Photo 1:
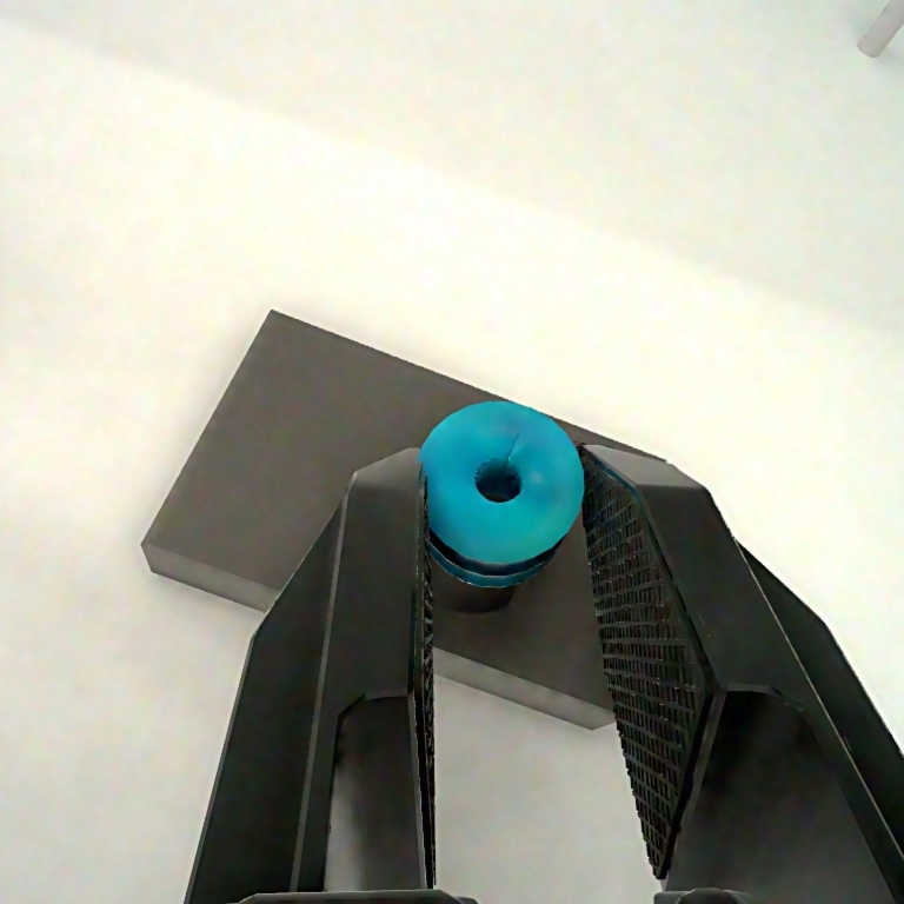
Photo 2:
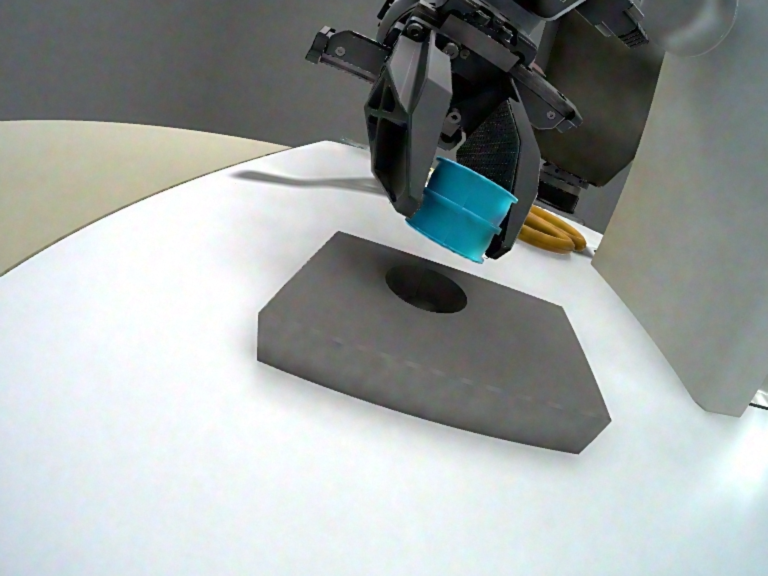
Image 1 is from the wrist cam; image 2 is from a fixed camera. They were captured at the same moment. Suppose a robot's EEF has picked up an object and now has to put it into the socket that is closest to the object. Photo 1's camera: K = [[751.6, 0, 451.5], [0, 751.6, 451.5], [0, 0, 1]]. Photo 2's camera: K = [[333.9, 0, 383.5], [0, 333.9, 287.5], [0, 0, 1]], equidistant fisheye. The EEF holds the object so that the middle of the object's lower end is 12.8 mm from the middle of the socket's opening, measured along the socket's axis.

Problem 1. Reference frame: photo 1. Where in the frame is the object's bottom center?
x=492, y=515

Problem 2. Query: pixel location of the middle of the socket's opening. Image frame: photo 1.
x=470, y=546

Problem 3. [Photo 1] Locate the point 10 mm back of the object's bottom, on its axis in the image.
x=496, y=494

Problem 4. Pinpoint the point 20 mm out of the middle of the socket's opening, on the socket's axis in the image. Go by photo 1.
x=506, y=494

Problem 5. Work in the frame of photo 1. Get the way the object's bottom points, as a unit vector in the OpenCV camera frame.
[0.00, 0.35, 0.94]

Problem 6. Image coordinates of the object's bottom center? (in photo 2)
x=444, y=240

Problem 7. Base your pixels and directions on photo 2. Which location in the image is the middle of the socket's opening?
x=427, y=287

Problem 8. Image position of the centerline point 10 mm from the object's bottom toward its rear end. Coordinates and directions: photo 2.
x=464, y=202

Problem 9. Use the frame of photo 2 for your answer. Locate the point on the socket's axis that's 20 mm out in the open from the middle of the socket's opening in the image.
x=454, y=212

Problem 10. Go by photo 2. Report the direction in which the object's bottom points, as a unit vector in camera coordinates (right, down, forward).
[-0.44, 0.84, 0.33]

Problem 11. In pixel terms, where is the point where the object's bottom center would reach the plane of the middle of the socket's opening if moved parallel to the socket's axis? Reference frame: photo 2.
x=426, y=287

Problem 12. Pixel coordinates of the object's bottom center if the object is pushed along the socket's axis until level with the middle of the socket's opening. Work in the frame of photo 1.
x=470, y=546

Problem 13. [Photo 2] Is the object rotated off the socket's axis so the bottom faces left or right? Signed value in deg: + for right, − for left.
-9

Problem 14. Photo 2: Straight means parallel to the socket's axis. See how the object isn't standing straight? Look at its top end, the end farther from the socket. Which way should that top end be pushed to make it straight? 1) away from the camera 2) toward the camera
2

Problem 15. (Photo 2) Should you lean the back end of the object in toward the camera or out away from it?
toward
